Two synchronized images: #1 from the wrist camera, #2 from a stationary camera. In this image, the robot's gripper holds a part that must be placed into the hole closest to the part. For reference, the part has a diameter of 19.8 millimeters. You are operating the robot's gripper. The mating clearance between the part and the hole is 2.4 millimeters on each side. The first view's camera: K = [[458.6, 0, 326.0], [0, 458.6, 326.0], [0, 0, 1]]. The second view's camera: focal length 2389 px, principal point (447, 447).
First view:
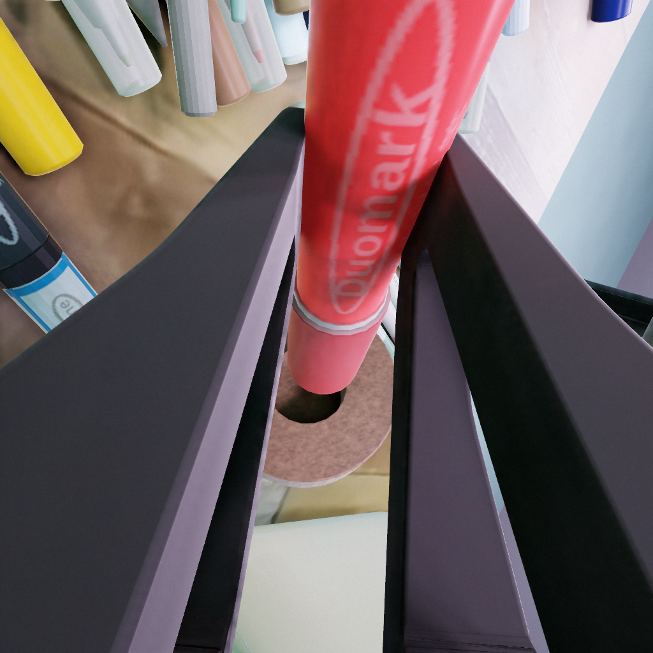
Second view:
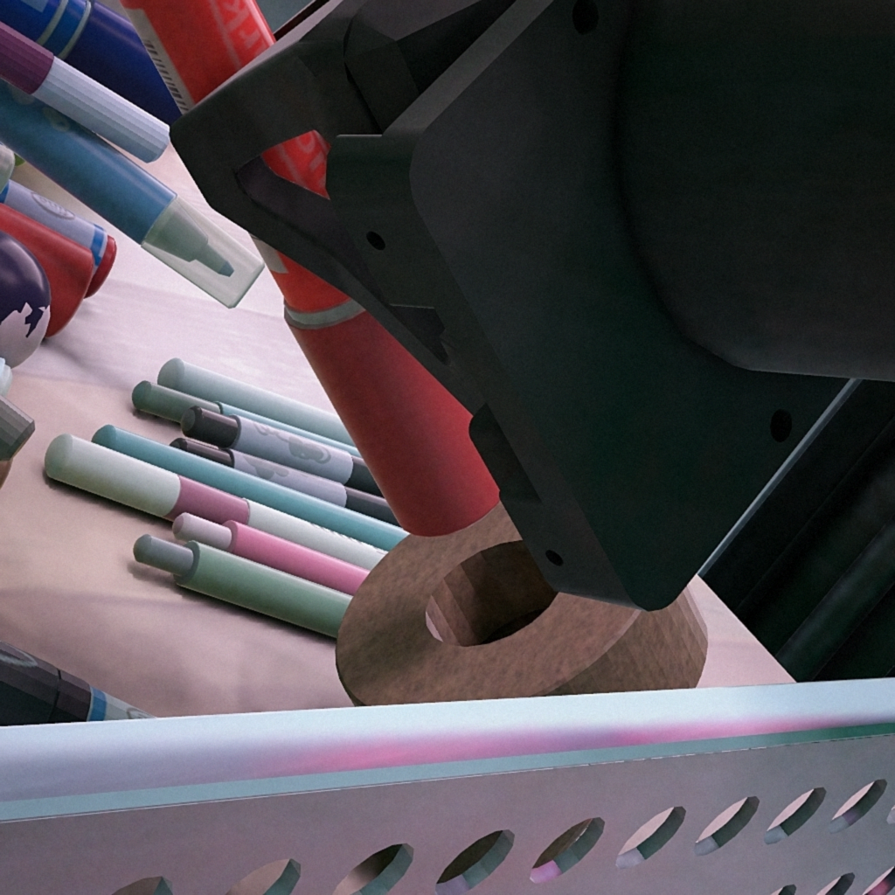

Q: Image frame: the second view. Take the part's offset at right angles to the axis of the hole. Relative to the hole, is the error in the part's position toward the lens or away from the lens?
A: Away from the lens

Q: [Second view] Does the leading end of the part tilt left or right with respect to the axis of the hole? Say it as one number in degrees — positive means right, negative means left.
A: -0.2
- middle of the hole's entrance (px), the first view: (307, 383)
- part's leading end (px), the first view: (322, 360)
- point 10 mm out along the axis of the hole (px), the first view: (308, 374)
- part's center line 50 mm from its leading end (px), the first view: (343, 271)
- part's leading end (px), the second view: (455, 498)
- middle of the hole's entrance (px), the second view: (494, 592)
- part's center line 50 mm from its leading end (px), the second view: (324, 254)
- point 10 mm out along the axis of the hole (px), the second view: (470, 547)
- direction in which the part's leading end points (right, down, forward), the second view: [0.40, 0.74, 0.54]
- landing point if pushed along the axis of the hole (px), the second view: (497, 575)
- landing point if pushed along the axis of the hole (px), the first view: (318, 378)
